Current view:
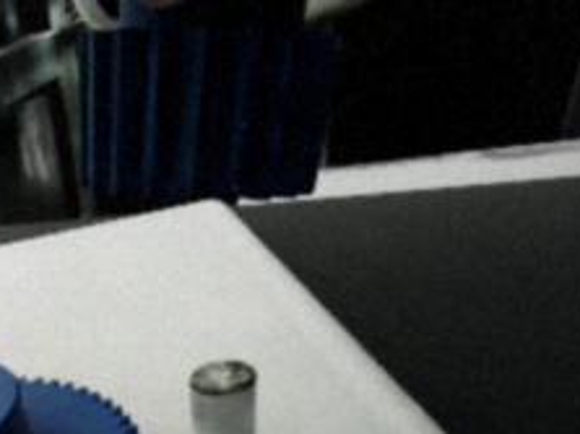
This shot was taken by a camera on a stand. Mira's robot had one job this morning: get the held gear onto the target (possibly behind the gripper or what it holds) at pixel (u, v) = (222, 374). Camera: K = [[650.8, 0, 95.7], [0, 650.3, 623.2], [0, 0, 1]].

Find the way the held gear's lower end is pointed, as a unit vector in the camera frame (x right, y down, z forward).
[-0.01, 0.77, 0.64]

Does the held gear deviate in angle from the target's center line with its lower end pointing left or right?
Left

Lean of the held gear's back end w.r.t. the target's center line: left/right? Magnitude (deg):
Right, 9.4°

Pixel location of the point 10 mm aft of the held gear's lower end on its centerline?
[208, 43]

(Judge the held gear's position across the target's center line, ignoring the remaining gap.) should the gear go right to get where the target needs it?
yes

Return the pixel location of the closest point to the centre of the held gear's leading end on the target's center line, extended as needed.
[217, 181]

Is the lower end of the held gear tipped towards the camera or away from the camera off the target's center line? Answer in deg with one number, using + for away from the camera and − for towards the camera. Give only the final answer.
-7.8

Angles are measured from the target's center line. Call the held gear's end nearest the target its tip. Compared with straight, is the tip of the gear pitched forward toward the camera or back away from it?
The tip is pitched forward toward the camera.

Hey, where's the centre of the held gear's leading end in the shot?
[195, 186]

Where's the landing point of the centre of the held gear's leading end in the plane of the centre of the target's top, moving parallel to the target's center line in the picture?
[204, 378]

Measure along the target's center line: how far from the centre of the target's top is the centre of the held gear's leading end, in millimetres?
18.9 mm
